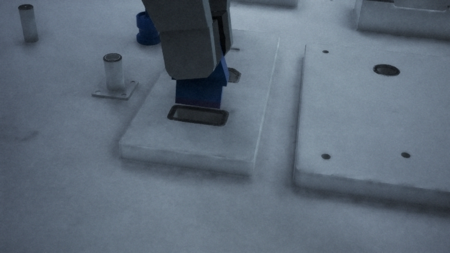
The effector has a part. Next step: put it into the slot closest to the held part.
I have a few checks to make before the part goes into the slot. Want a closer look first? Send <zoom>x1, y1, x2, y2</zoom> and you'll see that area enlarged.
<zoom>140, 50, 240, 150</zoom>
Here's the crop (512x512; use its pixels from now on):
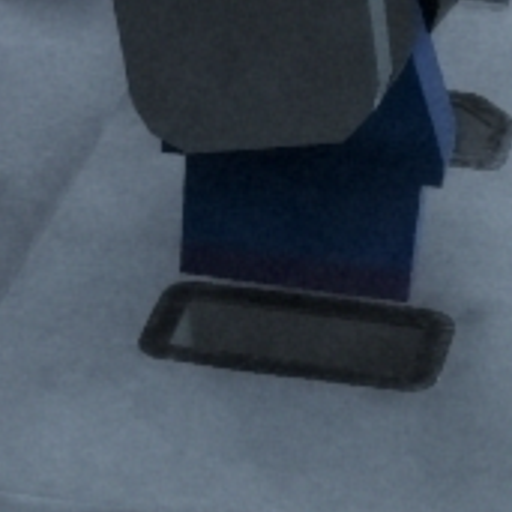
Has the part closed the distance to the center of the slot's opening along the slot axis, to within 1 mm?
no
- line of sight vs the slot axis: 57°
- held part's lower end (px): (299, 273)
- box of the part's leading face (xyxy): [179, 243, 417, 303]
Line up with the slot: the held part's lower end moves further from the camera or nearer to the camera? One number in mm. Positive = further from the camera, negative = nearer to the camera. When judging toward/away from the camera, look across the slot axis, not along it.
-1.5
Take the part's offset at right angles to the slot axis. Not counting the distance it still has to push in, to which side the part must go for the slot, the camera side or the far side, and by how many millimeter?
To the camera side, 1.5 mm.
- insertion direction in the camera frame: [-0.04, 0.83, 0.56]
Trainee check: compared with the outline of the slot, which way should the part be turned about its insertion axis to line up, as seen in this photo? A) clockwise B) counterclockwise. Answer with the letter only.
A
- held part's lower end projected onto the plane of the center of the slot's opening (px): (299, 324)
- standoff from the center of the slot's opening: 4.8 mm
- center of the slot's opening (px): (297, 334)
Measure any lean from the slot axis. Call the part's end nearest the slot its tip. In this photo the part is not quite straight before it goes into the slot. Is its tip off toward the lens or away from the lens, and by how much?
Toward the lens, 9°
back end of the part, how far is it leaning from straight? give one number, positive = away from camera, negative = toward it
+9°
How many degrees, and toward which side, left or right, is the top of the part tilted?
4 degrees, right
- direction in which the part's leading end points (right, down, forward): [-0.10, 0.90, 0.42]
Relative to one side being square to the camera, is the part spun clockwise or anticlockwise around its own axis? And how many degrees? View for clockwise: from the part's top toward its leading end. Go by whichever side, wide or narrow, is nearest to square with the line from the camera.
clockwise, 6°
